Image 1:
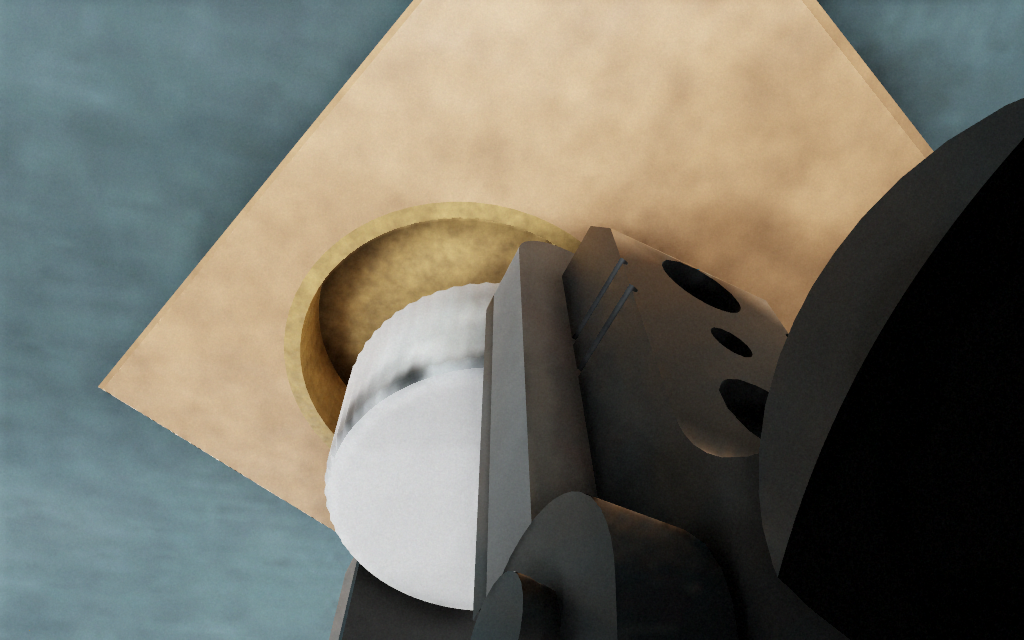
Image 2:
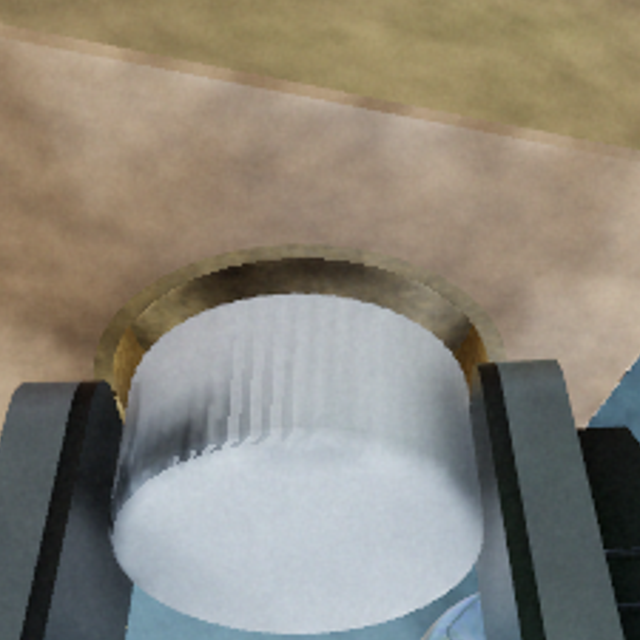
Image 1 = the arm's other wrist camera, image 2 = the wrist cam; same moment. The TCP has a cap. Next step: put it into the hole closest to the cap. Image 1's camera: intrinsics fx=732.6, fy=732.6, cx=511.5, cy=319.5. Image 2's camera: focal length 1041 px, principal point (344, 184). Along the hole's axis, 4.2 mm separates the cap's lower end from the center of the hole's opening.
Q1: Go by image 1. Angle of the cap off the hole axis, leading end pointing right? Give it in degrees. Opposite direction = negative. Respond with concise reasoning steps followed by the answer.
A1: Leading end at (492, 402)
10 mm back along its center line: (493, 462)
If it were straight, that would be at (490, 462)
The difference has a component of 3.0 px right
At about 9.94 px/mm, that's 3.0 / 9.94 = 0.3 mm
Its tail end leans asin(0.3 / 10) = 2° that way, so its leading end points left
=> -2

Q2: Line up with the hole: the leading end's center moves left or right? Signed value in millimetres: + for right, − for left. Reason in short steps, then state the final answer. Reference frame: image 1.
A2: Leading end at (492, 402), hole at (463, 369)
Gap along the axis ≈ 4.2 mm
Pushed straight in, it lands at (492, 381)
Its miss has a component of 29.6 px right
Scale that way ≈ 8.58 px/mm
Offset = 29.6 / 8.58 = 3.4 mm
=> -3.4

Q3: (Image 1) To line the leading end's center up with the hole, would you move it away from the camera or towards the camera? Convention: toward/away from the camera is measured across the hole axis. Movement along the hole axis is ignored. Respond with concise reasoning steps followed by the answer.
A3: Image 1: leading end at (492, 402), hole at (463, 369)
Image 2: leading end at (300, 397), hole at (302, 384)
Let g be the gap along the axis, d the offset away from image 1's camera, and s the offset to the right in image 1
s ≈ 3.5 mm
In image 1 it looks 3.4 mm out along the axis: 0.56 g + 0.83 d - 0.03 s = 3.4
In image 2 it looks 1.2 mm out along the axis: 0.81 g - 0.26 d - 0.53 s = 1.2
Solving: g = 4.2 mm, d = 1.4 mm
=> Towards
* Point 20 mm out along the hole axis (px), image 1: (452, 490)
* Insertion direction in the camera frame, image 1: [-0.01, -0.50, 0.87]
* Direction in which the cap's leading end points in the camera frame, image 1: [-0.04, -0.51, 0.86]
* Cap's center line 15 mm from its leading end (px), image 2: (298, 541)
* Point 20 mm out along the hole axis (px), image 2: (301, 574)
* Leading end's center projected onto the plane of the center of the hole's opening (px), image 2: (300, 362)

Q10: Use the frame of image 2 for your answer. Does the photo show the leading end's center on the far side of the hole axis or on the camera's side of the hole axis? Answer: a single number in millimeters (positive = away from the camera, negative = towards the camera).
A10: -3.7

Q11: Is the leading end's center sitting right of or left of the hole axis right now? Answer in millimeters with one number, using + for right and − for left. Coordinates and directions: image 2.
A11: -0.2
